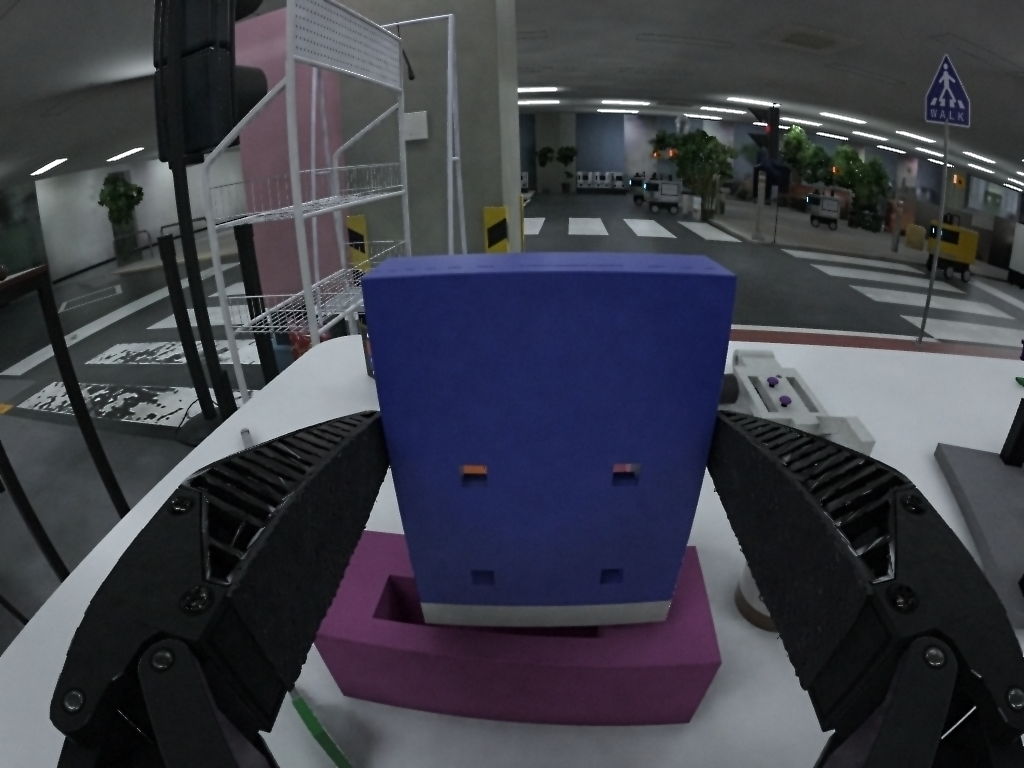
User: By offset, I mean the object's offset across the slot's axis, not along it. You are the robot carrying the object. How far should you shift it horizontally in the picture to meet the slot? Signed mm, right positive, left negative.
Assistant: -18.7 mm

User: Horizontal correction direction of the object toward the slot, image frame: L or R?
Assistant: L

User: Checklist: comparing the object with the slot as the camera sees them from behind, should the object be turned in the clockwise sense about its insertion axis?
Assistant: Yes

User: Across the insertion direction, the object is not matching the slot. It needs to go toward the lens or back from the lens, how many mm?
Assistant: Back from the lens, 2.1 mm.

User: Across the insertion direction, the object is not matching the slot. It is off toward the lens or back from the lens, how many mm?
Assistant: Toward the lens, 2.1 mm.
